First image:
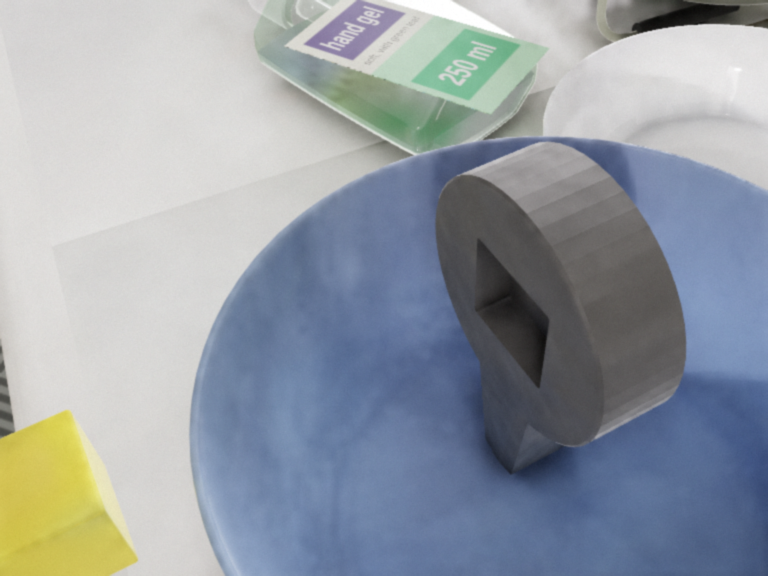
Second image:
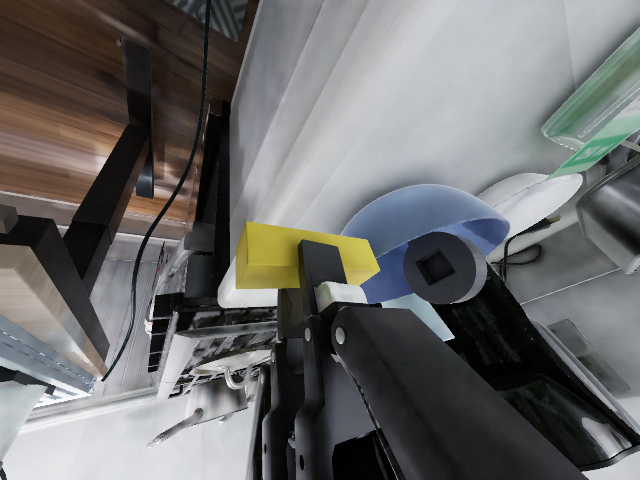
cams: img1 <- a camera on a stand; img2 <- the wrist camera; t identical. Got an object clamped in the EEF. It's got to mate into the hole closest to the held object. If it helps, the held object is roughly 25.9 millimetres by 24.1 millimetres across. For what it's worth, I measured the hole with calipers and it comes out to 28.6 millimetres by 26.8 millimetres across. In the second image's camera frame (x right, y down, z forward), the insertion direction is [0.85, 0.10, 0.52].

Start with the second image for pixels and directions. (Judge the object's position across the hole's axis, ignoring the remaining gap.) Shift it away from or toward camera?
Away
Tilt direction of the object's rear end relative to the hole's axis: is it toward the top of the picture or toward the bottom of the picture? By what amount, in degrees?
1° up
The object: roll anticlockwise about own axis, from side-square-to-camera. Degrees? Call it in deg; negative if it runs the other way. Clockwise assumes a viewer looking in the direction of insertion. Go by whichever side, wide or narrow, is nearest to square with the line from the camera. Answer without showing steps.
32
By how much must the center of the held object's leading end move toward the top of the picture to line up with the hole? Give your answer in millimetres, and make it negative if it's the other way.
0.2
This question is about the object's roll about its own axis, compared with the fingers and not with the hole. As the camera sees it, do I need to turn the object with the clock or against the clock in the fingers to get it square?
against
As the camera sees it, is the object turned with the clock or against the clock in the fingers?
with
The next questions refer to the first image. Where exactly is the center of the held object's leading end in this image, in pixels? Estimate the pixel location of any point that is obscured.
(104, 485)
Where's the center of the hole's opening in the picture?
(508, 313)
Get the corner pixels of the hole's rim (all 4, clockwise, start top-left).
(477, 236), (549, 318), (539, 390), (474, 309)
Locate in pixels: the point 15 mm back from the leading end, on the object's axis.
(32, 519)
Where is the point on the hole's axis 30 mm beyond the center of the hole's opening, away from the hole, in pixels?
(396, 367)
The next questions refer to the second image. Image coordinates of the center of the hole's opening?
(433, 266)
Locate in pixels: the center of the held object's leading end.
(361, 263)
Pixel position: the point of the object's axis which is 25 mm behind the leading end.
(332, 261)
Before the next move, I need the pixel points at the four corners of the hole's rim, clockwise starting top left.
(415, 262), (438, 247), (455, 272), (428, 286)
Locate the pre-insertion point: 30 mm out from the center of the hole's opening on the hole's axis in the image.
(414, 266)
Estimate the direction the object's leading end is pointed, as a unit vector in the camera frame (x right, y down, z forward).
[0.85, 0.11, 0.52]
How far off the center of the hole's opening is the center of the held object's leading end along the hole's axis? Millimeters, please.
96.2 mm
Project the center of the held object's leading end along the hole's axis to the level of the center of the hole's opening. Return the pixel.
(437, 267)
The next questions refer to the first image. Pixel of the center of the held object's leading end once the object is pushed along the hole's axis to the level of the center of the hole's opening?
(501, 299)
